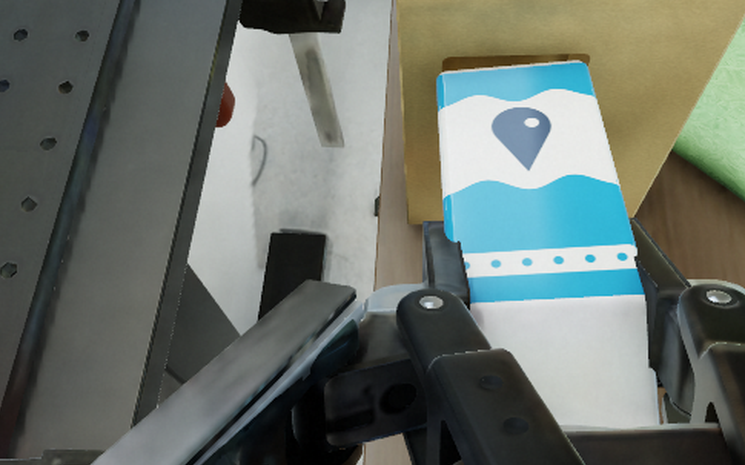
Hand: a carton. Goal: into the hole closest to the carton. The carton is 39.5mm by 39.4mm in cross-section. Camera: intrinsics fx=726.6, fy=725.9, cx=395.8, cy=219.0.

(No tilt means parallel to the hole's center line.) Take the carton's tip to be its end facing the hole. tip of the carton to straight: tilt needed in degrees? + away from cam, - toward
-15°
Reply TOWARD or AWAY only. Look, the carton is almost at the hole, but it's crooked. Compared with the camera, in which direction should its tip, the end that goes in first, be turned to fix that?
TOWARD
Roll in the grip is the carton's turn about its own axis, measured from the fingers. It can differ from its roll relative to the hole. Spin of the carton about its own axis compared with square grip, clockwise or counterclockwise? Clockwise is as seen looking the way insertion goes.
Counterclockwise
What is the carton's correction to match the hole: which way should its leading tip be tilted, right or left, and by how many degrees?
Right, 2 degrees
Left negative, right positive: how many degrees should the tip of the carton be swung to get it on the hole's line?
2°
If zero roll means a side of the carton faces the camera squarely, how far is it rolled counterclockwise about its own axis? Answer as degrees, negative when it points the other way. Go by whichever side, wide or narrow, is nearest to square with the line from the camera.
-6
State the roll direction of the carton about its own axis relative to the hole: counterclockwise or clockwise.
Counterclockwise
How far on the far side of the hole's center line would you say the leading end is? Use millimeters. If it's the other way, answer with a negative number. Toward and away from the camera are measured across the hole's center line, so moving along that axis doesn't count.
-5
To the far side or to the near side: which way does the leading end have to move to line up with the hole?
Far side
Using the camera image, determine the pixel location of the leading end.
(510, 119)
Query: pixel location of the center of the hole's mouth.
(509, 100)
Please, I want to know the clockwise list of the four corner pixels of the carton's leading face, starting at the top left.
(436, 69), (584, 55), (575, 162), (446, 173)
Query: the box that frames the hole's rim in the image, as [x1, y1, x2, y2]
[439, 53, 592, 139]
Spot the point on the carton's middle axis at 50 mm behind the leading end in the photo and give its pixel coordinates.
(530, 257)
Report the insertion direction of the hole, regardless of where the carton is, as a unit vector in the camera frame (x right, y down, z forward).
[0.00, -0.89, 0.45]
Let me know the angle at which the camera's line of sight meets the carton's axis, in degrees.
41 degrees
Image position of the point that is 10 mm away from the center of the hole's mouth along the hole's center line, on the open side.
(512, 128)
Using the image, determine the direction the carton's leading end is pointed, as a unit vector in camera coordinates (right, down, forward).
[0.01, -0.75, 0.67]
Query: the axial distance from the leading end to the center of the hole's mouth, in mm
10 mm
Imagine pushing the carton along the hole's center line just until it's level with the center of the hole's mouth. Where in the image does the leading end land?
(507, 90)
